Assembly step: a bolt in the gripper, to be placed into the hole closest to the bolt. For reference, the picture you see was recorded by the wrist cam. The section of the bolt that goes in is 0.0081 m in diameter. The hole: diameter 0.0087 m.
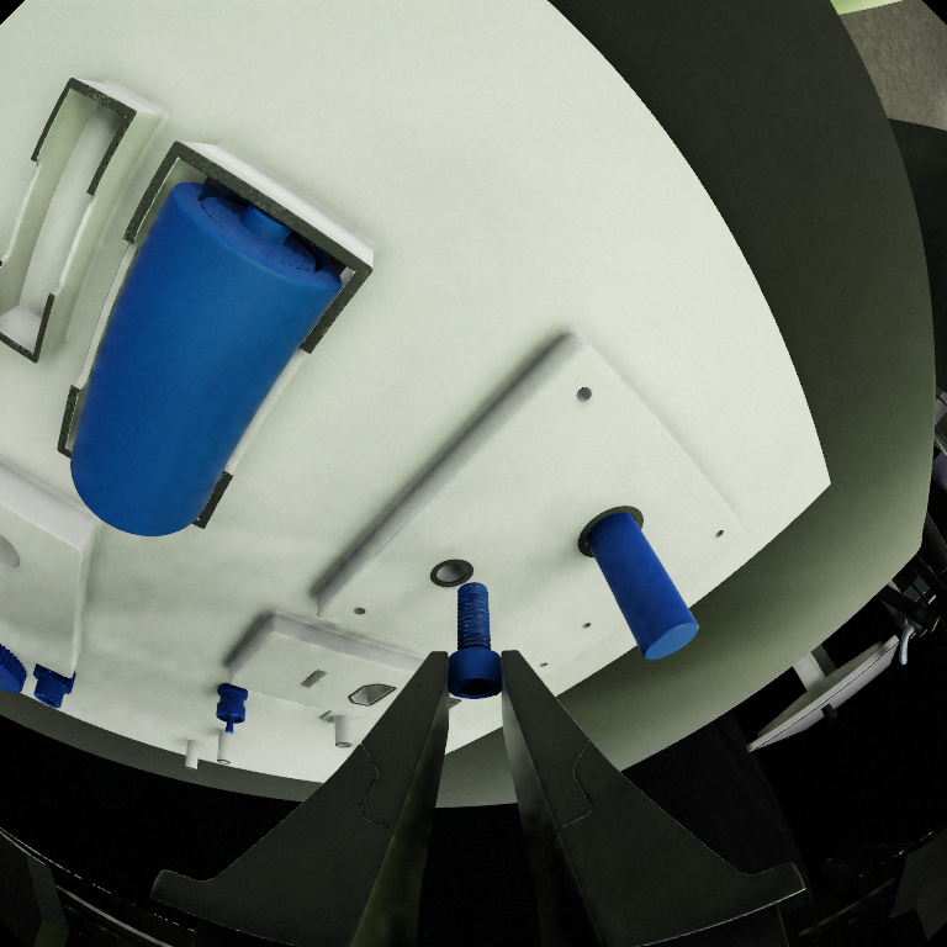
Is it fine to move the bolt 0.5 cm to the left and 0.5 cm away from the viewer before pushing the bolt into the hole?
Not yet. Tilt the bolt's back end 10° to the right, pivoting on its leading end. Then make that move, and push it straight in.
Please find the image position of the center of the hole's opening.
[451, 573]
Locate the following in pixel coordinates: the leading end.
[472, 591]
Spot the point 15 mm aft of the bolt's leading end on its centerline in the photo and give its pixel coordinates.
[474, 640]
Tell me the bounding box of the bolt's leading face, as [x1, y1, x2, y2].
[457, 582, 488, 599]
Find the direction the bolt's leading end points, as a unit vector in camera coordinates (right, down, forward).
[-0.02, -0.63, 0.78]
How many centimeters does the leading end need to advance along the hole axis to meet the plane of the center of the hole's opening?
1.1 cm
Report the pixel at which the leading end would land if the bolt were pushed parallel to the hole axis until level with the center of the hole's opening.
[464, 559]
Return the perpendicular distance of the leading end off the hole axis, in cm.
0.7
